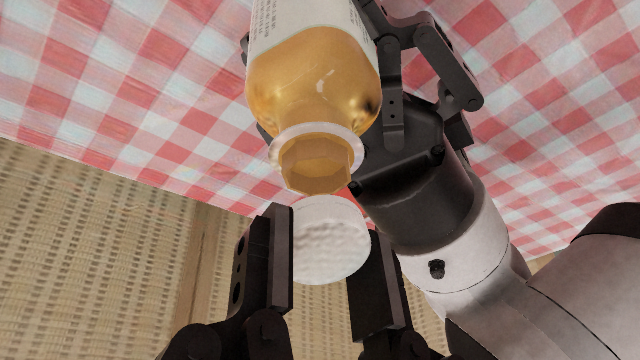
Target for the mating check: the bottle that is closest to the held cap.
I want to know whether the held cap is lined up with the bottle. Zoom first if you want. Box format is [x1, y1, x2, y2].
[230, 110, 410, 290]
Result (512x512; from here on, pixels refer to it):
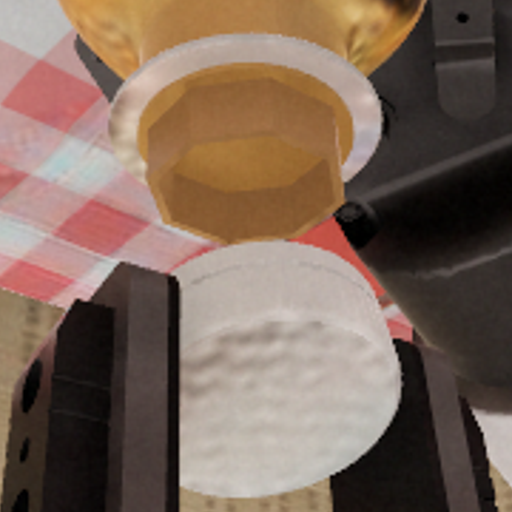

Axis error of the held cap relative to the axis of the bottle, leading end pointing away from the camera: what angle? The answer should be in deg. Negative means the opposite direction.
16

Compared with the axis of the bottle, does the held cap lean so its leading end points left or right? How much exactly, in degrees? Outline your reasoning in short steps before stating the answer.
Leading end at (251, 340)
10 mm back along its center line: (265, 395)
If it were straight, that would be at (253, 408)
The difference has a component of 11.6 px right
At about 7.69 px/mm, that's 11.6 / 7.69 = 1.5 mm
Its rear end leans asin(1.5 / 10) = 9° that way, so its leading end points left
Final answer: 9 degrees left
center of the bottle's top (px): (247, 192)
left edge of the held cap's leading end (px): (121, 358)
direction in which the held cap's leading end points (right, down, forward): [-0.17, -0.61, 0.77]

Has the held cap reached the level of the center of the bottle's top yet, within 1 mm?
no
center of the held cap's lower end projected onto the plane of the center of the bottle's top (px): (247, 193)
